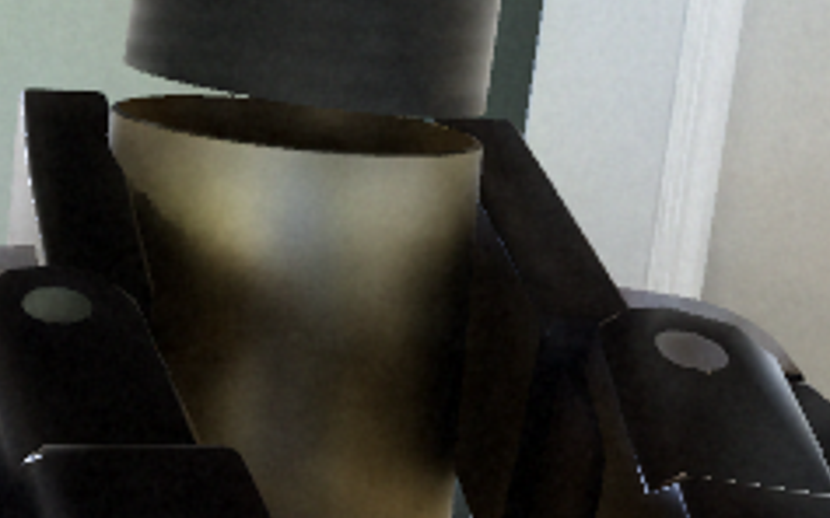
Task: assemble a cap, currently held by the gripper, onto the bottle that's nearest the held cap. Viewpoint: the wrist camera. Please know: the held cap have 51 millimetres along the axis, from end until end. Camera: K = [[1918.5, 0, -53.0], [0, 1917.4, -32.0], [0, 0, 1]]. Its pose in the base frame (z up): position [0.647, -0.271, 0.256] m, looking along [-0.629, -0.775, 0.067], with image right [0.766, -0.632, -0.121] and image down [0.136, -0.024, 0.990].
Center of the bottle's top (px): (301, 84)
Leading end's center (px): (293, 121)
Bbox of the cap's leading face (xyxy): [112, 93, 482, 154]
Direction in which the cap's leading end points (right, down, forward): [0.08, -0.99, -0.06]
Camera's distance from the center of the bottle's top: 15.8 cm
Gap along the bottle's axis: 3.3 mm
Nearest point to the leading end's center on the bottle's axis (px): (295, 125)
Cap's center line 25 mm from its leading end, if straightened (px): (253, 418)
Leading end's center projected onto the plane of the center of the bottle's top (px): (299, 81)
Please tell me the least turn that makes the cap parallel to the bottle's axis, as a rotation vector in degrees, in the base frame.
[-1, -2, 0]
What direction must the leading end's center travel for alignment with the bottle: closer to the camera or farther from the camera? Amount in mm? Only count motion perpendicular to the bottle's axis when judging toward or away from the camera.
Can't tell exactly from this view: probably between 12.0 mm closer and 0.0 mm. A closer look or another angle would help.
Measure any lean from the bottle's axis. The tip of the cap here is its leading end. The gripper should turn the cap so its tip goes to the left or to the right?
So the tip goes to the right.
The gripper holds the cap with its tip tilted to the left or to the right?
The tip is tilted to the left.
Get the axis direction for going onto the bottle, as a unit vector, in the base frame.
[0.00, 0.00, -1.00]
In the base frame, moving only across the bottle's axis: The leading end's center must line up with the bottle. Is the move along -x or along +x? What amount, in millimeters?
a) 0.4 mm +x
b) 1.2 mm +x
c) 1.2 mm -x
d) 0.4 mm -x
b
